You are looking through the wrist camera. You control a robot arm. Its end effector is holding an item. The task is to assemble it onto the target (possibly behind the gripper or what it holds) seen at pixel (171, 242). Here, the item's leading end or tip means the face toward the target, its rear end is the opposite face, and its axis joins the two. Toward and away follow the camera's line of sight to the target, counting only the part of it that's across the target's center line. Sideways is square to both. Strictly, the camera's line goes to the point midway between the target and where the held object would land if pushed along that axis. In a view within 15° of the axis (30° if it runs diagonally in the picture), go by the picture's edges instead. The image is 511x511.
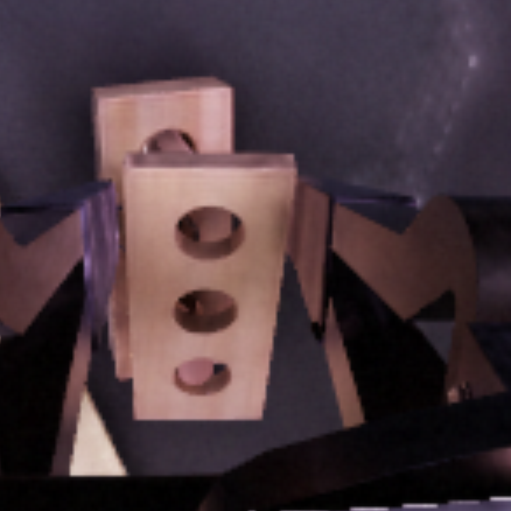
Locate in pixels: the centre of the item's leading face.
(202,296)
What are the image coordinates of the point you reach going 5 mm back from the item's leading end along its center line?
(203,314)
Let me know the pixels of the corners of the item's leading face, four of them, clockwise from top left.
(124,151), (293,153), (259,401), (134,402)
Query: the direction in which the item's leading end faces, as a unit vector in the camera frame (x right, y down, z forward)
[-0.08, -0.70, 0.71]
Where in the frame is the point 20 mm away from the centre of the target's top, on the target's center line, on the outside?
(193,279)
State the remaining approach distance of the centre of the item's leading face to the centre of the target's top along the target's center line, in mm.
26.5 mm
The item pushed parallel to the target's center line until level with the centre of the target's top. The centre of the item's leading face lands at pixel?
(171,244)
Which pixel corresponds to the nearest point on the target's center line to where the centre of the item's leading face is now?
(201,294)
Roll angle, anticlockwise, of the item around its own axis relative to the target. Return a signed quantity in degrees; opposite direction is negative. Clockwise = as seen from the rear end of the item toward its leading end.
-1
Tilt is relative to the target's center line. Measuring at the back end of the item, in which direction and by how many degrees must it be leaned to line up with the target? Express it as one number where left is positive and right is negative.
-19°
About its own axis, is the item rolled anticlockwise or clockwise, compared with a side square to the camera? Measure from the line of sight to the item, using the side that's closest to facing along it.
clockwise
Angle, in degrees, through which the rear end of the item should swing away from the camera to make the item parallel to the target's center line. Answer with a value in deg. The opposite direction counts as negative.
-11
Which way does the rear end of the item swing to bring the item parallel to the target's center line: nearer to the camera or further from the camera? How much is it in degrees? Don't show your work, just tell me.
nearer, 11°
